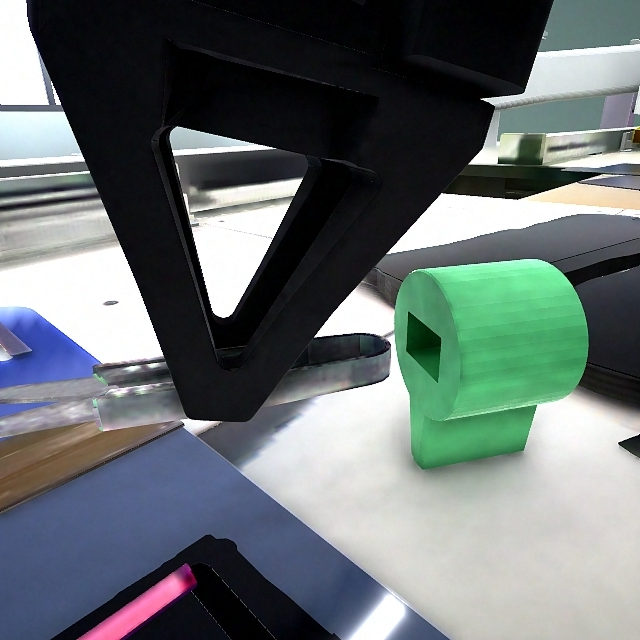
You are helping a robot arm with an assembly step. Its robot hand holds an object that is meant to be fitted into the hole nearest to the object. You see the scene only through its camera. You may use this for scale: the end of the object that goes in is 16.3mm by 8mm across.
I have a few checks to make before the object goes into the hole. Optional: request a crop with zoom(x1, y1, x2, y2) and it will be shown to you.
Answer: zoom(260, 190, 550, 480)
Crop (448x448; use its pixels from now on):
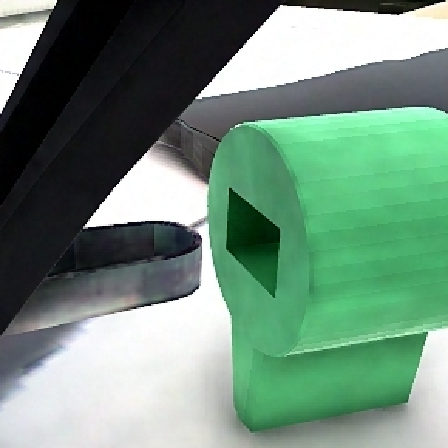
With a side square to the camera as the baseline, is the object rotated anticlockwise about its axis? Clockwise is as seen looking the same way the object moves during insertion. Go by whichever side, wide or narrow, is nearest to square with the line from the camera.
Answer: No
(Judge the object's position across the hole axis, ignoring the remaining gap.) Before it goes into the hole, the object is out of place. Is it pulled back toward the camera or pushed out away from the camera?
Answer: Pulled back
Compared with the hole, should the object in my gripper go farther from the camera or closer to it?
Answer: It should go farther from the camera.
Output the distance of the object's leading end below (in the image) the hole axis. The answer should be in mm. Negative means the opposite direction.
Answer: +1
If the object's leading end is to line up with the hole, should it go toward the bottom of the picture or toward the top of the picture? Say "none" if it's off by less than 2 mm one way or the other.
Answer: none
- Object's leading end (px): (199, 252)
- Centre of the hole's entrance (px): (250, 239)
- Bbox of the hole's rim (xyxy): [225, 186, 280, 298]
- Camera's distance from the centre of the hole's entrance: 14.4 cm
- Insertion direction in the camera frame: [0.97, -0.11, 0.21]
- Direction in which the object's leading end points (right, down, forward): [0.97, -0.12, 0.21]
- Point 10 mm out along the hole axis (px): (202, 246)
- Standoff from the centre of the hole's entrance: 15 mm
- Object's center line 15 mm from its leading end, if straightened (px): (114, 264)
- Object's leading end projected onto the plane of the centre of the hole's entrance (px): (281, 242)
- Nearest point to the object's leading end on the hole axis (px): (175, 249)
